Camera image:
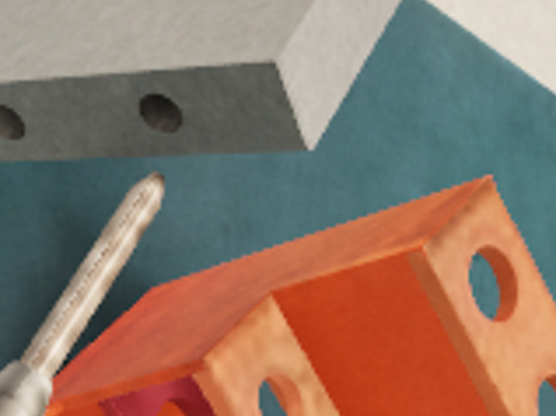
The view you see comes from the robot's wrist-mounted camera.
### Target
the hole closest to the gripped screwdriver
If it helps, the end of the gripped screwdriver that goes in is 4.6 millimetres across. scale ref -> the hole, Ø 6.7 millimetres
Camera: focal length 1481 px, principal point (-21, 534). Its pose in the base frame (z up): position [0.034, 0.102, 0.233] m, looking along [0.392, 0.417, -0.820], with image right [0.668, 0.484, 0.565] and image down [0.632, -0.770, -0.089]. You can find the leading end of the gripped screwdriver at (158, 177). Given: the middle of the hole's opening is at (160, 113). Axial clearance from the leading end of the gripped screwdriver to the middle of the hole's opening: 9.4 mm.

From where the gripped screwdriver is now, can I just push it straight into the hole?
Not yet. Swing the gripped screwdriver's back end 7° towards the camera, pivoting on its leading end. Move the gripped screwdriver 4.4 mm left. Then guide it straight in.
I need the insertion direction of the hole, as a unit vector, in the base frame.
[0.00, 1.00, 0.00]
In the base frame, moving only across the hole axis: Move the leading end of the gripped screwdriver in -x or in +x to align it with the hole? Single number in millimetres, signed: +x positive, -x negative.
-4.0
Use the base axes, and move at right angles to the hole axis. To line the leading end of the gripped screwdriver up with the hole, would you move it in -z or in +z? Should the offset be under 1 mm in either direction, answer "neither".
-z
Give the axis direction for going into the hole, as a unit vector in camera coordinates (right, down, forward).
[0.48, -0.77, 0.42]
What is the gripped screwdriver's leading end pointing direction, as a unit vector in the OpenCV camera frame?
[0.51, -0.81, 0.30]
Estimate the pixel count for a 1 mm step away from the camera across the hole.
5.1
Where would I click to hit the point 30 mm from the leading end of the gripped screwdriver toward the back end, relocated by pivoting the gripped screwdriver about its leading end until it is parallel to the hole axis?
(53, 339)
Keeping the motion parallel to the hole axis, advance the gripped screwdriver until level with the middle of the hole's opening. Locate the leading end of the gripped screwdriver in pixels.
(188, 131)
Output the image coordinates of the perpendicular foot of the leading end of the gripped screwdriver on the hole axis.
(130, 159)
